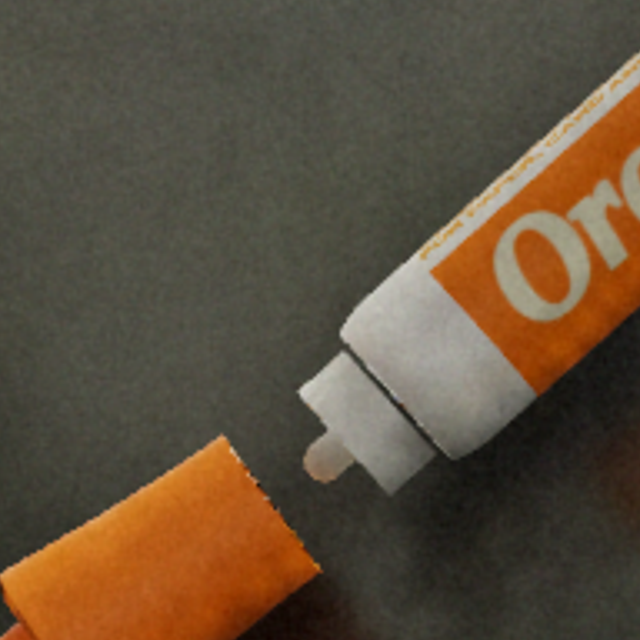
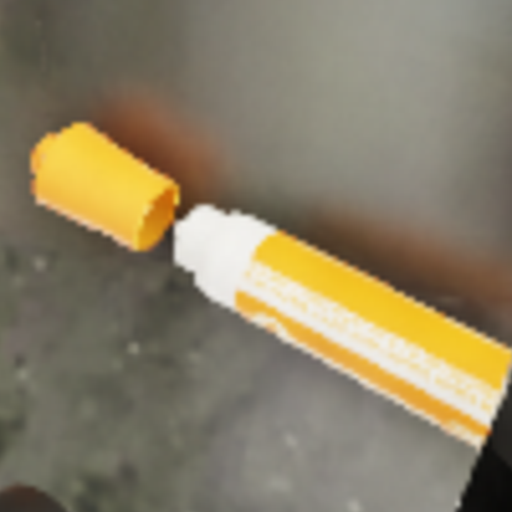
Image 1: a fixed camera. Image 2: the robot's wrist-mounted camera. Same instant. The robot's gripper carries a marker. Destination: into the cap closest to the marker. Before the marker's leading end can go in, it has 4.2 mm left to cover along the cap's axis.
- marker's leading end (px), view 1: (309, 474)
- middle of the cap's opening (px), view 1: (271, 503)
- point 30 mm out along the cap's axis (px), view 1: (543, 305)
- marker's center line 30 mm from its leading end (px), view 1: (560, 250)
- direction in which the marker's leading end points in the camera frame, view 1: [-0.74, 0.67, 0.01]
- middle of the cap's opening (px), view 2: (157, 217)
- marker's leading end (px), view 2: (176, 226)
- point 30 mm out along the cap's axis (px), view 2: (288, 292)
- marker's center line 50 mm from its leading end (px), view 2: (404, 349)
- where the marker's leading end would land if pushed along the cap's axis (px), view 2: (158, 215)
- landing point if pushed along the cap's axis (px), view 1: (271, 502)
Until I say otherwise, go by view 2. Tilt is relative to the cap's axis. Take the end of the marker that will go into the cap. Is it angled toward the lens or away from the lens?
Away from the lens
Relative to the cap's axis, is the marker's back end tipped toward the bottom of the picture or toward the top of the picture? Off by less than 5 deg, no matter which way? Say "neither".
neither
